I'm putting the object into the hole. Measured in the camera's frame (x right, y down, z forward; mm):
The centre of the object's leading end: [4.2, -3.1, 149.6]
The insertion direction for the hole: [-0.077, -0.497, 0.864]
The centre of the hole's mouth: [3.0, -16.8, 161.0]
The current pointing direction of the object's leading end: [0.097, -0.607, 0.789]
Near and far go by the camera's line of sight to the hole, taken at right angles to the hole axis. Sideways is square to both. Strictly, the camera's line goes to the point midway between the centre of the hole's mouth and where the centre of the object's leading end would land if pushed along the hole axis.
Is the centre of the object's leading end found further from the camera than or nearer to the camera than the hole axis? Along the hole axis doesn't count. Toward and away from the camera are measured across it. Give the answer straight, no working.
Further

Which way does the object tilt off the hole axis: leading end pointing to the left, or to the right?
Right

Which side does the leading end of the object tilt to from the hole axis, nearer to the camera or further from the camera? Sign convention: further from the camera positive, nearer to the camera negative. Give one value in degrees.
-6

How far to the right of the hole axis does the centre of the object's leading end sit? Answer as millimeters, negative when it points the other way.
-1
